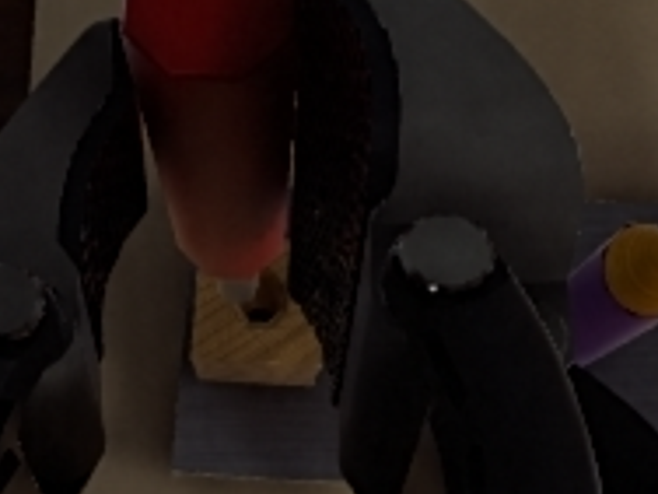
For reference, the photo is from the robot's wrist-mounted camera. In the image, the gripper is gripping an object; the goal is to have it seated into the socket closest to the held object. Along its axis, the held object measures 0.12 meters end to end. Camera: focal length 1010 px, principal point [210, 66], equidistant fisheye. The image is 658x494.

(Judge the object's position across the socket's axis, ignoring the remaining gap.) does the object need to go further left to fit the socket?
no

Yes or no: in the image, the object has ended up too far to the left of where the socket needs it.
Yes

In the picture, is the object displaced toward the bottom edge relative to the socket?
Yes
